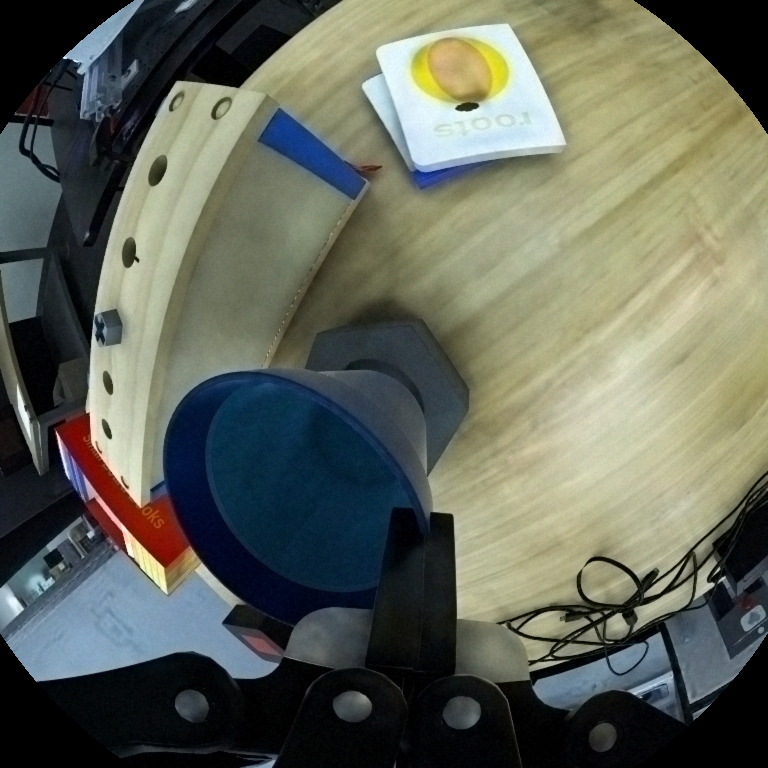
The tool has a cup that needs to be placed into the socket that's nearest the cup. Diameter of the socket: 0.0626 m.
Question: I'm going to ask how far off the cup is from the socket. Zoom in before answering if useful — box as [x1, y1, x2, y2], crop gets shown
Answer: [210, 310, 550, 650]
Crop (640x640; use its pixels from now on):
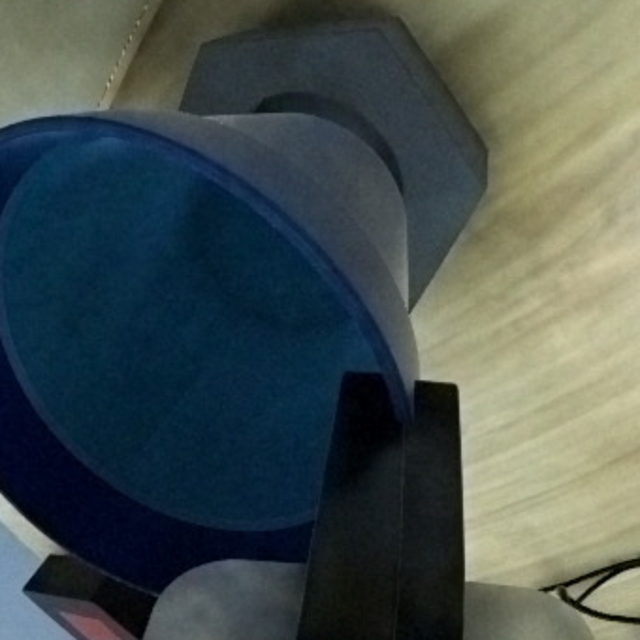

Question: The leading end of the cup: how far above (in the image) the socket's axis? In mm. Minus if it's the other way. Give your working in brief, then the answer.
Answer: Leading end at (294, 225), socket at (304, 191)
Gap along the axis ≈ 38.5 mm
Pushed straight in, it lands at (334, 172)
Its miss has a component of 21.6 px up in the image
Scale that way ≈ 3.04 px/mm
Offset = 21.6 / 3.04 = 7.1 mm
Answer: 7.1

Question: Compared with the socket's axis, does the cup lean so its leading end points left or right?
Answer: Left

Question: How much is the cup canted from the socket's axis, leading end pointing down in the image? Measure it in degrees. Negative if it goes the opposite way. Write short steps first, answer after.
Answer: Leading end at (294, 225)
50 mm back along its center line: (211, 313)
If it were straight, that would be at (205, 341)
The difference has a component of 28.3 px up in the image
At about 4.74 px/mm, that's 28.3 / 4.74 = 6.0 mm
Its back end leans asin(6.0 / 50) = 7° that way, so its leading end points down in the image
Answer: 7

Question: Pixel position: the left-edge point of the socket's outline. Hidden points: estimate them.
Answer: (212, 181)

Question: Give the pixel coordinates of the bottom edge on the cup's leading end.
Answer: (293, 325)

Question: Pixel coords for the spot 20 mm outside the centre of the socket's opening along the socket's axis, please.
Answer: (282, 216)

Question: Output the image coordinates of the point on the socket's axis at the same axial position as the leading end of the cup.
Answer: (258, 245)
